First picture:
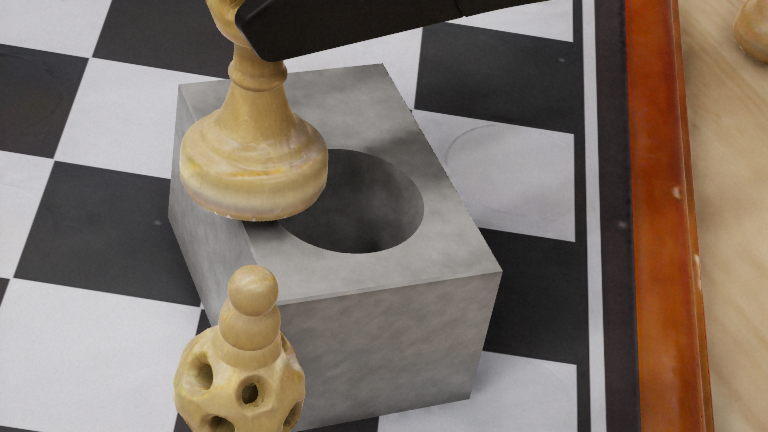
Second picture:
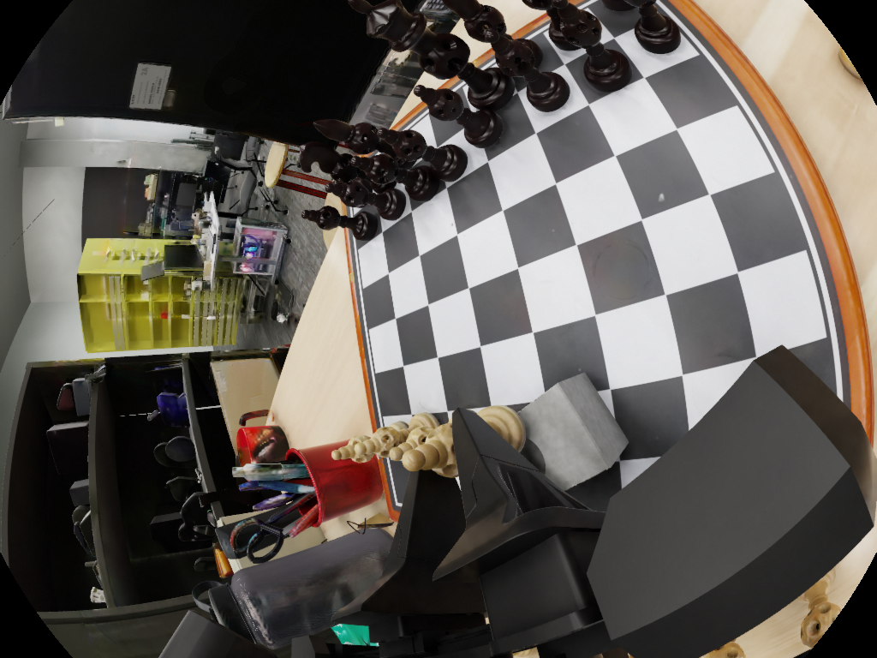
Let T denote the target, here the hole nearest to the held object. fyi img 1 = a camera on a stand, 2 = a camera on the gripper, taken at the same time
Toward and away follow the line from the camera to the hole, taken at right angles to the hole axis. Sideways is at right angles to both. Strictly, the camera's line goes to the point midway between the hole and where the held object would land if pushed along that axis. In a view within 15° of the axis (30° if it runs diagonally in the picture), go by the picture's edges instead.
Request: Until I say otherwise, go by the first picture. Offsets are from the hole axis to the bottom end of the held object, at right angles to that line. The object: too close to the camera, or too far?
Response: Too close

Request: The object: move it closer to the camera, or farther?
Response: Farther

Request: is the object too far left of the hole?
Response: yes

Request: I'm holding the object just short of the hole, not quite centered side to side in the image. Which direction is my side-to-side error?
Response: Leftward.

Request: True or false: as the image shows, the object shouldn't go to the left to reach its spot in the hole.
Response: True

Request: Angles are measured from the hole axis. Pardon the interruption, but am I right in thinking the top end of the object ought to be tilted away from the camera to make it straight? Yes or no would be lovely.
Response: No

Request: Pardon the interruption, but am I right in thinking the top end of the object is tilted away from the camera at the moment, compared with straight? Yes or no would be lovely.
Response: Yes

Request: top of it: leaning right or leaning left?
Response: left

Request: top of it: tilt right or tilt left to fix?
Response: right
